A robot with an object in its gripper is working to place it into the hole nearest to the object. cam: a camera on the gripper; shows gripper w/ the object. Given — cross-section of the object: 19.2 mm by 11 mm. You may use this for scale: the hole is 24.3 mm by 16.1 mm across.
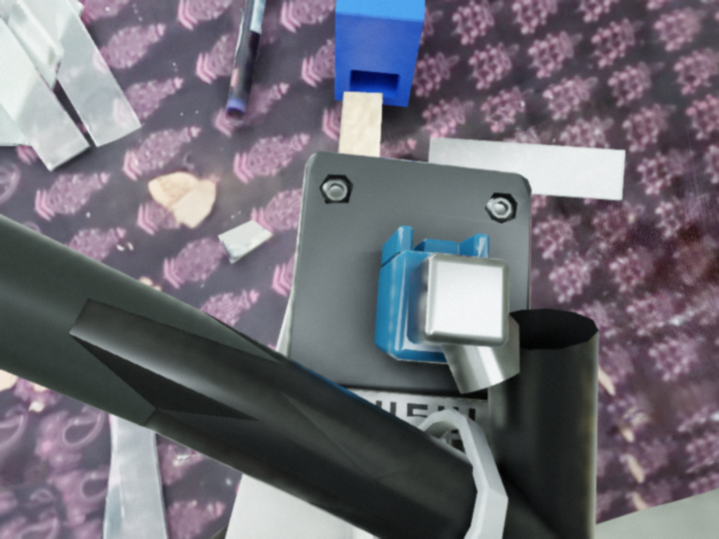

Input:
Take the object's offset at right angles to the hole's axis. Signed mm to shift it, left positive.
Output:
-4.8 mm

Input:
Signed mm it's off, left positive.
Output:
4.8 mm

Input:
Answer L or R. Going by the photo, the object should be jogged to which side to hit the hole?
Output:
R

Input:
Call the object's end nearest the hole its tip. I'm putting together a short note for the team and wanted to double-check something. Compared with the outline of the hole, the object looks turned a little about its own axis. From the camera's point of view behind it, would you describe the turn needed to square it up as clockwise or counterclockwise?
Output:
Clockwise

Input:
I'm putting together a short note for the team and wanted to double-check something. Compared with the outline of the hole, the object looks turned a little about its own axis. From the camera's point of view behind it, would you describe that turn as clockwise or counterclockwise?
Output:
Counterclockwise

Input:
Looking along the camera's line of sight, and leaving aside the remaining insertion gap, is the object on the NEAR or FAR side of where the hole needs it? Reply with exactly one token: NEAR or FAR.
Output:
FAR
